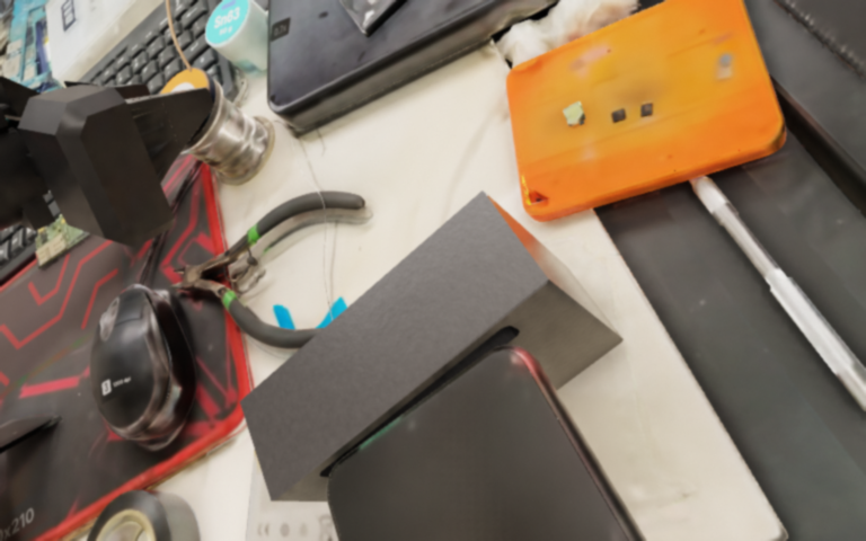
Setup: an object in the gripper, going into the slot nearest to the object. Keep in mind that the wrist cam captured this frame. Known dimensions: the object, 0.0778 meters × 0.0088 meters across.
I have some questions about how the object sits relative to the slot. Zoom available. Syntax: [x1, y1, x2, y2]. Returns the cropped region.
[230, 191, 580, 541]
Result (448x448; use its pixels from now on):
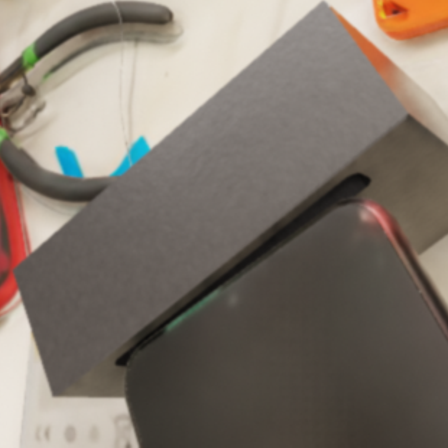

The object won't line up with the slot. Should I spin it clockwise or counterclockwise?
Spin it 2.2° counterclockwise.
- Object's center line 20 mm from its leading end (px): (273, 352)

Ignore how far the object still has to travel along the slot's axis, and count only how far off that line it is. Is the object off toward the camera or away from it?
toward

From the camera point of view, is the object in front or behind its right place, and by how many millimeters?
In front, 3.4 mm
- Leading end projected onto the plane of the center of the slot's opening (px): (237, 269)

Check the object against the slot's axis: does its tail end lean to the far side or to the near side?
Near side

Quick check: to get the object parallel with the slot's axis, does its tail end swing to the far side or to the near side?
Far side
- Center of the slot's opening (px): (238, 275)
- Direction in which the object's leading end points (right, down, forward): [-0.37, -0.69, 0.62]
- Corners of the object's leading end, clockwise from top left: (125, 351), (347, 189), (362, 200), (145, 356)
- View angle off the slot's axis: 66.5 deg
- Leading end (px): (241, 277)
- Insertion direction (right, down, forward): [-0.43, -0.71, 0.55]
